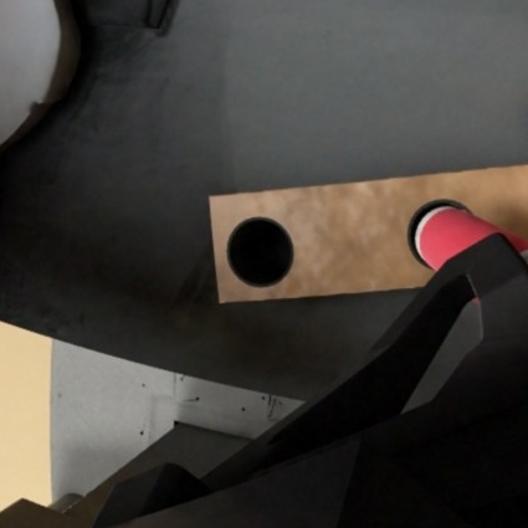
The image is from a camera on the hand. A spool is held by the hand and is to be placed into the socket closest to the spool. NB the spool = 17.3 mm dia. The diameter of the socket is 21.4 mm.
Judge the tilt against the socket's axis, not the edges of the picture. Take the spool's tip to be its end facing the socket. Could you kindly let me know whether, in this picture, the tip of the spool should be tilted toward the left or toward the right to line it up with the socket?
The tip should be tilted toward the right.

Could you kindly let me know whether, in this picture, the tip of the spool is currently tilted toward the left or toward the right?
The tip is tilted toward the left.

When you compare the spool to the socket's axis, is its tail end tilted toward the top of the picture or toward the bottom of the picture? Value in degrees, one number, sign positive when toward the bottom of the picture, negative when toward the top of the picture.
+10

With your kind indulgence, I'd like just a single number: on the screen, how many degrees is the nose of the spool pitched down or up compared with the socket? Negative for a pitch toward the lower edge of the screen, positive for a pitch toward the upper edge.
+10°

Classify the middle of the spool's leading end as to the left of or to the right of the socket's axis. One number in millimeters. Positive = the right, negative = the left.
+0.4

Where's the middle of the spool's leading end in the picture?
(444, 236)

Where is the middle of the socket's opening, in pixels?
(443, 235)

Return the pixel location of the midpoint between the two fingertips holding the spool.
(508, 276)

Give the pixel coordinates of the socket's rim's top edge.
(443, 202)

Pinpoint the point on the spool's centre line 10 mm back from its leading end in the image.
(457, 244)

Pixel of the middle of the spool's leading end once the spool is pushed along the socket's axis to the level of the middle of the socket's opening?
(444, 233)

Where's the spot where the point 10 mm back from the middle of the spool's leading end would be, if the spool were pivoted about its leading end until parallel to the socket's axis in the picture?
(444, 238)
